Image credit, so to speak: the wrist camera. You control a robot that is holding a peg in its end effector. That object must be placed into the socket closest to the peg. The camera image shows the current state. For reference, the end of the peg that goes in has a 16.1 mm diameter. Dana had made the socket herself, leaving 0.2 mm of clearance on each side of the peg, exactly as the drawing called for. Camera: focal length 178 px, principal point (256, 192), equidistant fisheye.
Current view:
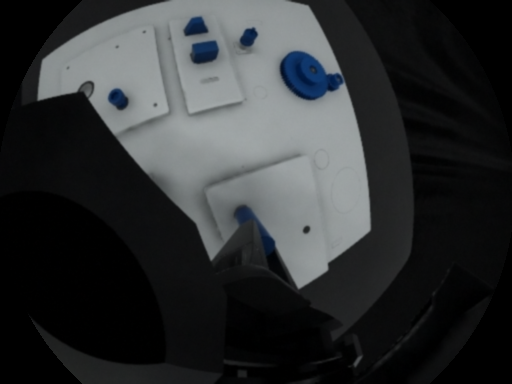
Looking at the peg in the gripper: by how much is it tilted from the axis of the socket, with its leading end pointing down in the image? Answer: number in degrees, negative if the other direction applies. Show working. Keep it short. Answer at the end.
Leading end at (244, 215)
30 mm back along its center line: (254, 232)
If it were straight, that would be at (256, 225)
The difference has a component of 6.7 px down in the image
At about 1.34 px/mm, that's 6.7 / 1.34 = 5.0 mm
Its rear end leans asin(5.0 / 30) = 10° that way, so its leading end points up in the image
So: -10
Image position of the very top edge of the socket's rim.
(243, 204)
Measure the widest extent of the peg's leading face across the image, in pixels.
19
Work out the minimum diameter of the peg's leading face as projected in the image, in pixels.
16
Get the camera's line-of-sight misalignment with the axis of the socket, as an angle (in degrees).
22
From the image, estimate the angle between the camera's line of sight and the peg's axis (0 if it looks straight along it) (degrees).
28
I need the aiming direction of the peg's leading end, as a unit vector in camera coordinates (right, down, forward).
[-0.30, -0.29, 0.91]
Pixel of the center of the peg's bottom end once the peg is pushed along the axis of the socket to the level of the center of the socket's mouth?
(243, 214)
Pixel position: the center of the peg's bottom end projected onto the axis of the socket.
(244, 215)
